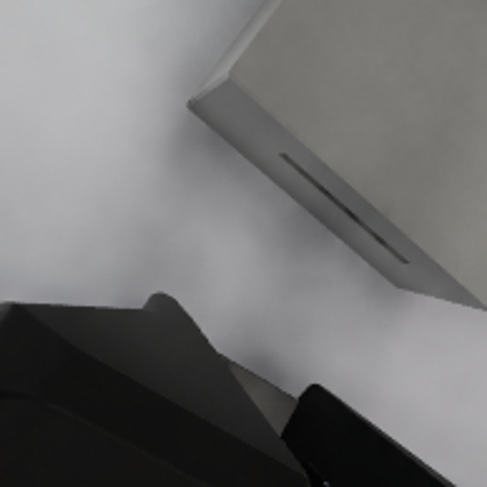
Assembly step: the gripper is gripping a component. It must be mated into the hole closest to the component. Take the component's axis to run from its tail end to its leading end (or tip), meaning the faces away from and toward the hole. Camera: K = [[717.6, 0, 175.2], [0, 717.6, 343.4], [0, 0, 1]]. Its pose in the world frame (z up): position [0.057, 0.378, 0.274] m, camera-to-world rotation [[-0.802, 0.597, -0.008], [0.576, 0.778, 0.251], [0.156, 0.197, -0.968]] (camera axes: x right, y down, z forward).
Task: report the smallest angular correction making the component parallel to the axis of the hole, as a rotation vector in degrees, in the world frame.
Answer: [-3, 9, -5]
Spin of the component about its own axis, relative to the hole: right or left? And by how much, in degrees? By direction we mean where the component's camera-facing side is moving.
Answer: Left, 12°
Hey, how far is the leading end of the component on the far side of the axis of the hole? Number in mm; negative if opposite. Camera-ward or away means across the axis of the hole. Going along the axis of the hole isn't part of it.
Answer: -2.5
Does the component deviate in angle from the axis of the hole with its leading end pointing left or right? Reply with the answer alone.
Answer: Left
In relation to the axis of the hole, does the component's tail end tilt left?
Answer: No
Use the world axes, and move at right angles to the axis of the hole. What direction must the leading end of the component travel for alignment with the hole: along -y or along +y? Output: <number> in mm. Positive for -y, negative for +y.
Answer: -1.0
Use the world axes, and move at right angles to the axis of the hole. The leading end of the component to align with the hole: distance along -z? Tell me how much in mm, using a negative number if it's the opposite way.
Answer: 2.3
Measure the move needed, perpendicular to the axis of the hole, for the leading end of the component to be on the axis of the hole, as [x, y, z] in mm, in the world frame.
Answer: [-0.3, 1.0, -2.3]
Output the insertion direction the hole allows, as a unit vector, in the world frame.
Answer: [-0.96, -0.28, 0.00]
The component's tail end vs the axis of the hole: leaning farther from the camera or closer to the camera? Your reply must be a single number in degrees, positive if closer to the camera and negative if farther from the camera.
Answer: 7
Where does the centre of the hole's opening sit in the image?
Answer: (346, 210)
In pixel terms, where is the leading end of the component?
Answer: (227, 358)
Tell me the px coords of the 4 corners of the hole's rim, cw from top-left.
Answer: (278, 154), (284, 153), (411, 264), (402, 262)
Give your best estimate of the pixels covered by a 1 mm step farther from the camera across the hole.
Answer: 1.4
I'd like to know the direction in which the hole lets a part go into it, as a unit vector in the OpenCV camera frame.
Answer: [0.61, -0.79, -0.06]
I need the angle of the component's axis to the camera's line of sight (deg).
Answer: 85°
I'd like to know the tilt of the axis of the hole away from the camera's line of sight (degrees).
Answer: 77°
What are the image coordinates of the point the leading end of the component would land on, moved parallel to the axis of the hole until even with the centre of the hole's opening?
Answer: (347, 206)
